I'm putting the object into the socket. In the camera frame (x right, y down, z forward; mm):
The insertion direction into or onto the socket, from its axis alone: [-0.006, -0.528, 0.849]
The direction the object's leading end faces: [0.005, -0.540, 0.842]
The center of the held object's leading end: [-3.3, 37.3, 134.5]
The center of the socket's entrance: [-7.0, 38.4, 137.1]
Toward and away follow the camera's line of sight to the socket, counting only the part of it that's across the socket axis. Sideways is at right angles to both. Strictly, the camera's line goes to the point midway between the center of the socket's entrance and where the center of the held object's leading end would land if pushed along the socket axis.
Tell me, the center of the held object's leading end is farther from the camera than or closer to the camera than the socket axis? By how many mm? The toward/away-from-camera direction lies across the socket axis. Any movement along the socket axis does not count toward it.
Closer, 2 mm

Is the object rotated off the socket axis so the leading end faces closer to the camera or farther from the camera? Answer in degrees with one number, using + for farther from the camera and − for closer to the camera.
-1

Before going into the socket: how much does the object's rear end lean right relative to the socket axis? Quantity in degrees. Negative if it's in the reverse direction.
-1

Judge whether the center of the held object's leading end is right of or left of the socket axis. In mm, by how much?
Right, 4 mm
